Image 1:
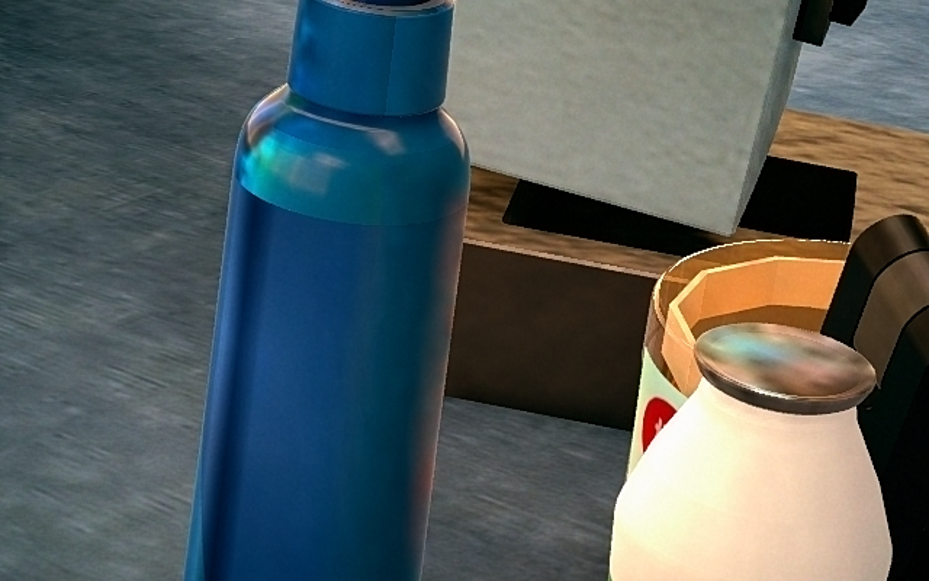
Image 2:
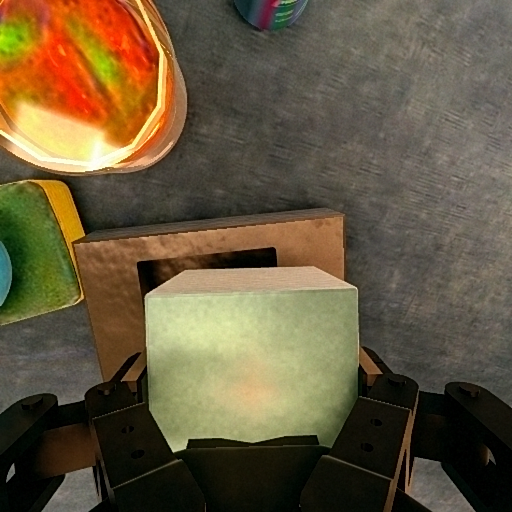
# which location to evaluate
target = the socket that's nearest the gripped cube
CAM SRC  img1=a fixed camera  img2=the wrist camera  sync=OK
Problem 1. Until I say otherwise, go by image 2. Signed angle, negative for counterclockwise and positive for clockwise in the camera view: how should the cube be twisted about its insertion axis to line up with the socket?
-4°
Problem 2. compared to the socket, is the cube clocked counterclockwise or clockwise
clockwise
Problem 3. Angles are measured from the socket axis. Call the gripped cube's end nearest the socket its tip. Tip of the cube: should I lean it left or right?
Left.
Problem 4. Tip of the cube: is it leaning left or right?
Right.
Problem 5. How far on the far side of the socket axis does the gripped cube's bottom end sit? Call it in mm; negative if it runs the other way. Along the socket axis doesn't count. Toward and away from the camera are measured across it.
4.2
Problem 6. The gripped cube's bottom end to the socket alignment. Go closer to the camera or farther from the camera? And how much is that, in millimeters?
4.2 mm closer
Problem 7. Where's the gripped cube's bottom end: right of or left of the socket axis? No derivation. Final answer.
Right
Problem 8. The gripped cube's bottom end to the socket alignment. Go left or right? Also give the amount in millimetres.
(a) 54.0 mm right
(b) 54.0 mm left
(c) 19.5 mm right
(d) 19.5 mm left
d
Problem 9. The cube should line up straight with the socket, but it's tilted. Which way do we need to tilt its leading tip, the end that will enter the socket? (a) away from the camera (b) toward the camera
b
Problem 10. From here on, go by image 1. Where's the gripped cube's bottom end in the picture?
(616, 122)
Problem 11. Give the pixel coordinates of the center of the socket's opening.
(688, 196)
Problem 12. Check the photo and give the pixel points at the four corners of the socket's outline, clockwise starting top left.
(549, 115), (858, 171), (844, 286), (500, 222)
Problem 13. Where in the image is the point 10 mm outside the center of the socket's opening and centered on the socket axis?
(694, 155)
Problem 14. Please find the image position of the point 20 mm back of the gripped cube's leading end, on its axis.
(632, 48)
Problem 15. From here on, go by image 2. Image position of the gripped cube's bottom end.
(250, 333)
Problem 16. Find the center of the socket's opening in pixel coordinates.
(214, 319)
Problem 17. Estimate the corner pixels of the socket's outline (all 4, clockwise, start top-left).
(134, 261), (275, 246), (285, 370), (157, 387)
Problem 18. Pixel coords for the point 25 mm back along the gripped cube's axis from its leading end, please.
(251, 349)
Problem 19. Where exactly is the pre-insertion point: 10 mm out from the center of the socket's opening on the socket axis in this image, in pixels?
(214, 327)
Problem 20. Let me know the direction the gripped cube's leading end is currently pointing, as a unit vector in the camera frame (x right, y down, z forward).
[-0.02, -0.05, 1.00]
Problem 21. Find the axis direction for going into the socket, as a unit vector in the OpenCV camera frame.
[-0.10, -0.24, 0.97]
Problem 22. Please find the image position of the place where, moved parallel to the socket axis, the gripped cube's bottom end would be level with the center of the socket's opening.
(249, 323)
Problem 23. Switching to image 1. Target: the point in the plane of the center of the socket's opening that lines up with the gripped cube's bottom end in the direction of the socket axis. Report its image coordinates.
(608, 174)
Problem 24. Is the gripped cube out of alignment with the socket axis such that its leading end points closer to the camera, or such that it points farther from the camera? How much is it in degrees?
12 degrees farther
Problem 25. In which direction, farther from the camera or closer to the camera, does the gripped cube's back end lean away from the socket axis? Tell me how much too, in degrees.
12 degrees closer
